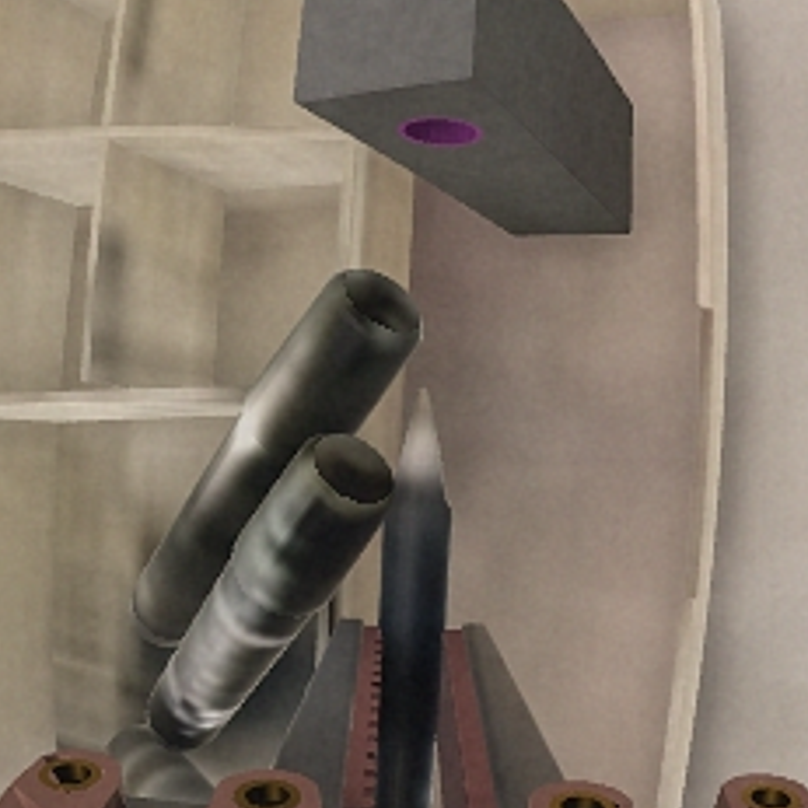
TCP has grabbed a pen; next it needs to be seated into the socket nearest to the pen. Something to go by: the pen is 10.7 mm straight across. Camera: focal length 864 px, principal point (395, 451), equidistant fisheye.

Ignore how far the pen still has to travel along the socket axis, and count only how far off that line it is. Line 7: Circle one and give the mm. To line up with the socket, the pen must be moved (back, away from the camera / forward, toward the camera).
Forward, toward the camera, 2.8 mm
